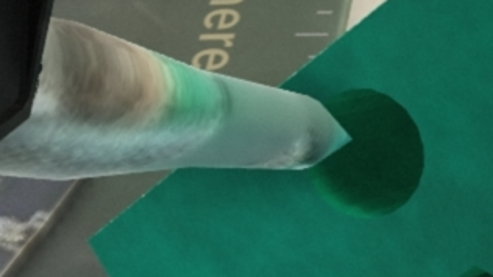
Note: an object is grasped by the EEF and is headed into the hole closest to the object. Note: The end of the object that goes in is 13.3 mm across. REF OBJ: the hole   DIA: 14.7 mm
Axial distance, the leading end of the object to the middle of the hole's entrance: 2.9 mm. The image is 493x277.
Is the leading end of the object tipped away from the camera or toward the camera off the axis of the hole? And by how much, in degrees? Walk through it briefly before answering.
Leading end at [352, 139]
30 mm back along its center line: [167, 114]
If it were straight, that would be at [213, 172]
The difference has a component of 35.8 px away from the camera
At about 8.64 px/mm, that's 35.8 / 8.64 = 4.1 mm
Its tail end leans asin(4.1 / 30) = 8° that way, so its leading end points toward the camera
=> 8° toward
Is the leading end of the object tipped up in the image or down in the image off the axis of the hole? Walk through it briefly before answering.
Leading end at [352, 139]
30 mm back along its center line: [167, 114]
If it were straight, that would be at [213, 172]
The difference has a component of 68.2 px up in the image
At about 10.19 px/mm, that's 68.2 / 10.19 = 6.7 mm
Its tail end leans asin(6.7 / 30) = 13° that way, so its leading end points down in the image
=> down
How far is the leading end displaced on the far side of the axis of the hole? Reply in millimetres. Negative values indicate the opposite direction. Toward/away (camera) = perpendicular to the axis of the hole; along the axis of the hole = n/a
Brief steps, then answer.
Leading end at [352, 139], hole at [362, 153]
Gap along the axis ≈ 2.9 mm
Pushed straight in, it lands at [364, 136]
Its miss has a component of 6.0 px toward the camera
Scale that way ≈ 8.07 px/mm
Offset = 6.0 / 8.07 = 0.7 mm
=> -0.7
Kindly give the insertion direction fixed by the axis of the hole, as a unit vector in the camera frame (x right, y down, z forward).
[0.61, -0.07, 0.79]
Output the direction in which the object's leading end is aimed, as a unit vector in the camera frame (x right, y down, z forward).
[0.75, 0.12, 0.65]
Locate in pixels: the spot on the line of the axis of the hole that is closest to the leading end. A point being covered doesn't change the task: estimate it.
[350, 156]
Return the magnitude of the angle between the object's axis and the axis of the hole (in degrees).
15
